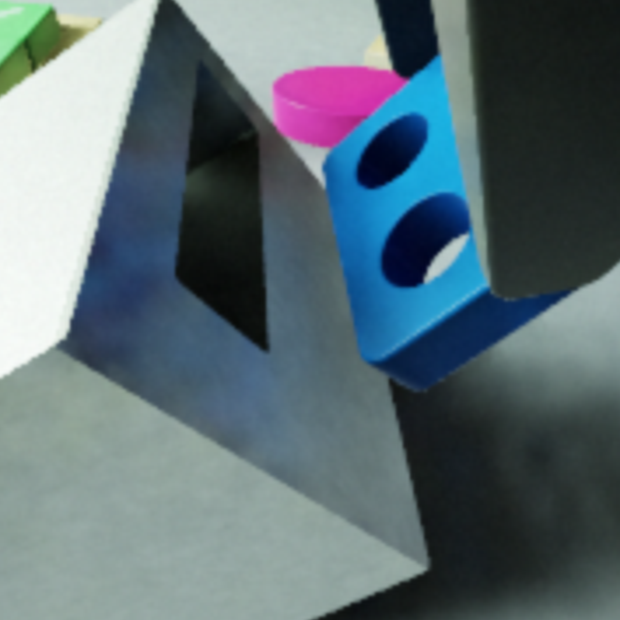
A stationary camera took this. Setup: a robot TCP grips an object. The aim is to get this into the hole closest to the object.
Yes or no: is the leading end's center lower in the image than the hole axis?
Yes

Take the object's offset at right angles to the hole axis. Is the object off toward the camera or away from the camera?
away from the camera

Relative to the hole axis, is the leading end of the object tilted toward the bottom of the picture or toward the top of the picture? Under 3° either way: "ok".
Down

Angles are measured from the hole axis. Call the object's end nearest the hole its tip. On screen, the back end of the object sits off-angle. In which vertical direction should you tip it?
Down

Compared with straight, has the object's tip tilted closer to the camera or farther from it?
Farther from the camera.

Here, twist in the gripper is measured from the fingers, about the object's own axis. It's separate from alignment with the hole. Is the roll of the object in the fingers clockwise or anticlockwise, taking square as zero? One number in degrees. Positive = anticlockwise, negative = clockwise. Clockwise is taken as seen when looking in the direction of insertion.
0.5

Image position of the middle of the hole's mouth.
[228, 182]

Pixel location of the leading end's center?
[357, 262]

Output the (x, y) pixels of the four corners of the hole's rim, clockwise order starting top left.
[198, 57], [257, 129], [269, 356], [174, 278]

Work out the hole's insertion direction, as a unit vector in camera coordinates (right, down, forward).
[-0.87, 0.46, 0.20]

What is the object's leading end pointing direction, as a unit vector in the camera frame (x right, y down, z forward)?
[-0.77, 0.55, 0.32]

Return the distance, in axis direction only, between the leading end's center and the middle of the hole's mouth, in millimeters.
8

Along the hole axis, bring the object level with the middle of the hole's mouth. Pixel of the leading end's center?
[311, 288]

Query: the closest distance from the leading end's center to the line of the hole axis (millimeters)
18
